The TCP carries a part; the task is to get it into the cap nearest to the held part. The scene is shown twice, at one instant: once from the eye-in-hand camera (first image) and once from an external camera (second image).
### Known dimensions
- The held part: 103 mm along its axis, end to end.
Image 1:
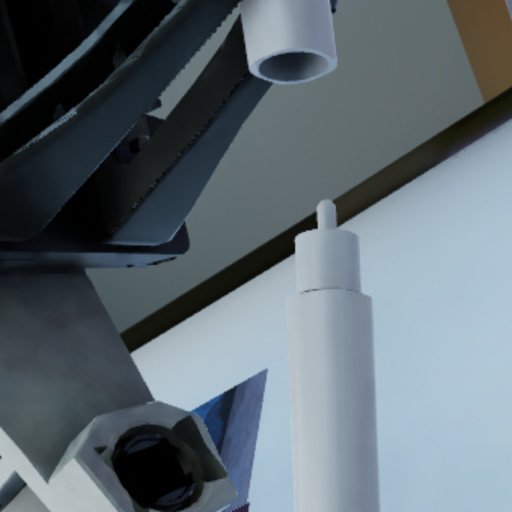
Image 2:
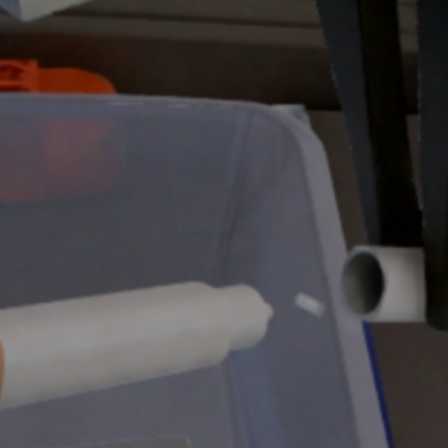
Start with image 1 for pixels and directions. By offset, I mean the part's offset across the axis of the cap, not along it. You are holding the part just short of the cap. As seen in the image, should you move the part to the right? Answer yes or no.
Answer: No
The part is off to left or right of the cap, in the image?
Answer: Right
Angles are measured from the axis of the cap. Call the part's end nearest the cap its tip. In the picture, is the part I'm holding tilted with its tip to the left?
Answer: No
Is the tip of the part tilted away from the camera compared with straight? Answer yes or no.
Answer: yes
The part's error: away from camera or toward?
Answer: Toward the camera.
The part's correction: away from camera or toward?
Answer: Away from the camera.
